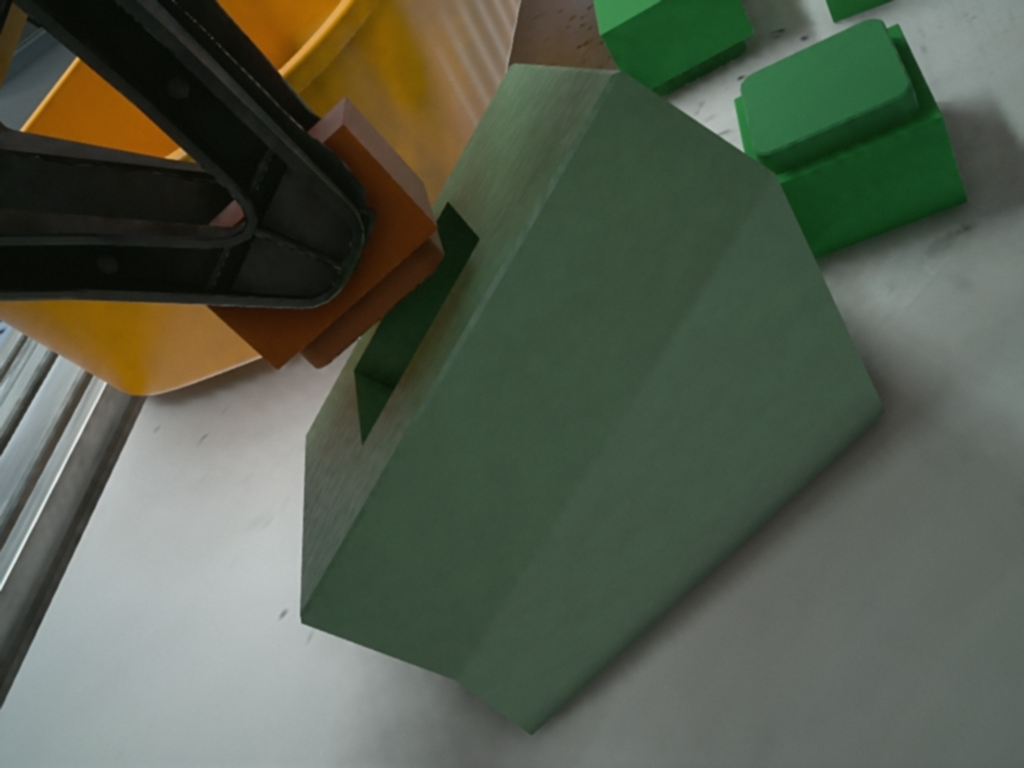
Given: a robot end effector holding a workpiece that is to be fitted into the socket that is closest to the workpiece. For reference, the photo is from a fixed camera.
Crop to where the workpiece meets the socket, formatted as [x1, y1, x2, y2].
[190, 100, 630, 540]
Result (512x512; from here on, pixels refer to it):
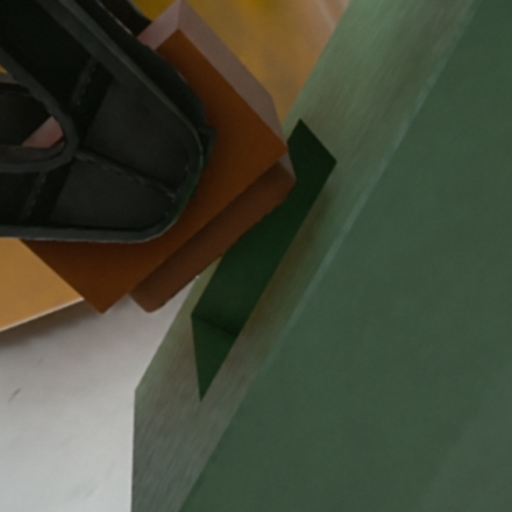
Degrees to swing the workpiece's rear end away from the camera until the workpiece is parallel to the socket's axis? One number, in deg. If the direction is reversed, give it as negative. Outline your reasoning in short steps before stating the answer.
If it were straight, the workpiece would be seen about 81° from end-on
It's seen about 76° from end-on
Its rear end leans 81 - 76 = 5° towards the camera, so its leading end points away from the camera
So: 5
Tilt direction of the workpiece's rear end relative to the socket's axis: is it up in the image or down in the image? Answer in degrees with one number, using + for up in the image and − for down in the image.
18
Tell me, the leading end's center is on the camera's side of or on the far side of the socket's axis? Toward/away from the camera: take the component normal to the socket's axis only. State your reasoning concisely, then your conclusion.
Leading end at (220, 223), socket at (254, 248)
Gap along the axis ≈ 4.4 mm
Pushed straight in, it lands at (248, 237)
Its miss has a component of 10.3 px away from the camera
Scale that way ≈ 1.45 px/mm
Offset = 10.3 / 1.45 = 7.1 mm
So: far side
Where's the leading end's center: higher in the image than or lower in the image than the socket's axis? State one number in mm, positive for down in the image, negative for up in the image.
-0.9
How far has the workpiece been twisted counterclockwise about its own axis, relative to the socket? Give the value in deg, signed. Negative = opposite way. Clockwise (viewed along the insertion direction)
-5
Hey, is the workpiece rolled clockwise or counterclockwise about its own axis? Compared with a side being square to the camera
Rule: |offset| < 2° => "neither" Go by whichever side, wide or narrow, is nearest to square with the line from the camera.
clockwise
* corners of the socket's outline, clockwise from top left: (299, 117), (337, 161), (200, 403), (190, 314)
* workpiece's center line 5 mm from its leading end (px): (194, 197)
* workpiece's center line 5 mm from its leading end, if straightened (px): (187, 206)
